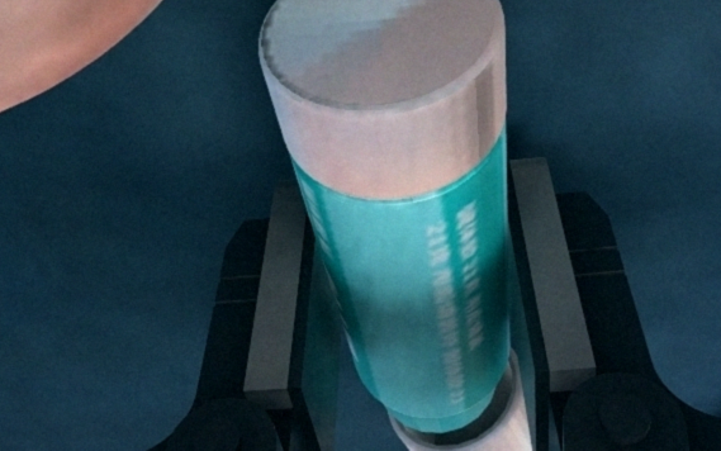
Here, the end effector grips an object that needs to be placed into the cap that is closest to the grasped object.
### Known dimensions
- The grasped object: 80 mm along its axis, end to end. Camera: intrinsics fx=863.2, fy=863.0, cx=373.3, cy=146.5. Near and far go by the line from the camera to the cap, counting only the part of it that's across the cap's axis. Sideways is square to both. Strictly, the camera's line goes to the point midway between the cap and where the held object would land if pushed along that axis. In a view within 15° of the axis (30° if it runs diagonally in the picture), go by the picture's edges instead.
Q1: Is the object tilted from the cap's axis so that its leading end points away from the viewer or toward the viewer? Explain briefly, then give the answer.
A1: Leading end at [435, 374]
50 mm back along its center line: [407, 197]
If it were straight, that would be at [314, 189]
The difference has a component of 47.3 px toward the viewer
At about 5.15 px/mm, that's 47.3 / 5.15 = 9.2 mm
Its tail end leans asin(9.2 / 50) = 11° that way, so its leading end points away from the viewer
So: away
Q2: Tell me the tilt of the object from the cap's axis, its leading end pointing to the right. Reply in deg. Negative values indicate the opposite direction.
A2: -11
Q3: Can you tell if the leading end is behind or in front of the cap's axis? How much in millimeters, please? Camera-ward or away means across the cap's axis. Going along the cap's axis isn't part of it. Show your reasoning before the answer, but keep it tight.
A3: Leading end at [435, 374], cap at [452, 386]
Gap along the axis ≈ 8.6 mm
Pushed straight in, it lands at [451, 397]
Its miss has a component of 9.4 px toward the viewer
Scale that way ≈ 4.84 px/mm
Offset = 9.4 / 4.84 = 1.9 mm
So: 1.9 mm in front
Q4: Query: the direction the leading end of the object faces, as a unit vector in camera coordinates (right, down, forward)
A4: [0.13, 0.65, 0.75]
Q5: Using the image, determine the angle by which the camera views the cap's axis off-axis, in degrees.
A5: 34
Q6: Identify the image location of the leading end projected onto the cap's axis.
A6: [436, 362]
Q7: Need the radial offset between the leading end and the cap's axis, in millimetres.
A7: 2.3
